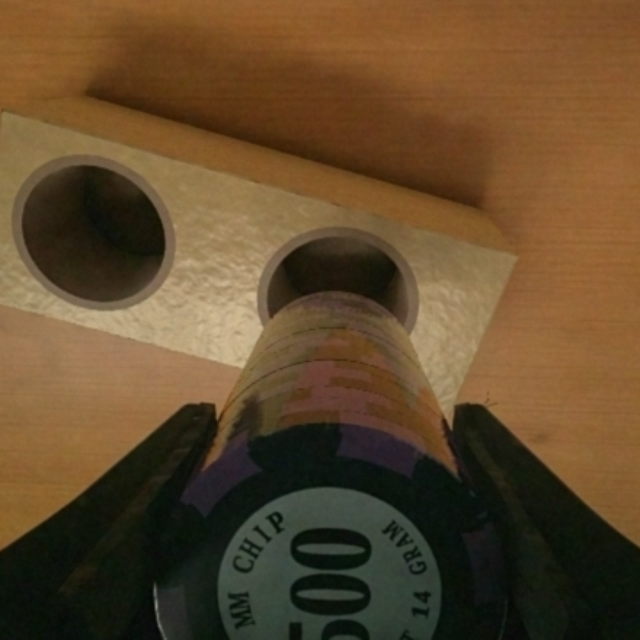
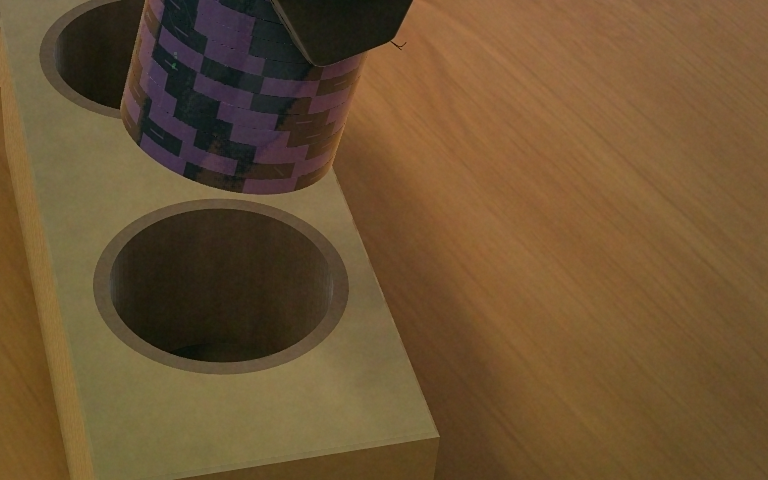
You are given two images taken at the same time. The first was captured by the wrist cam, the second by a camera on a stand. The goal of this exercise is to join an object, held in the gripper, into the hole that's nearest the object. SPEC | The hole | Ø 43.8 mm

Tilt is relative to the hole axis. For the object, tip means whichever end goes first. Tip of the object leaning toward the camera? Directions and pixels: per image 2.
Yes

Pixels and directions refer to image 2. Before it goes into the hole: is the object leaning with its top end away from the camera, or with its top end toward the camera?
away

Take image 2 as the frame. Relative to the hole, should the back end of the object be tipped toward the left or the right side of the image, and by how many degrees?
Toward the left side, 12.0 degrees
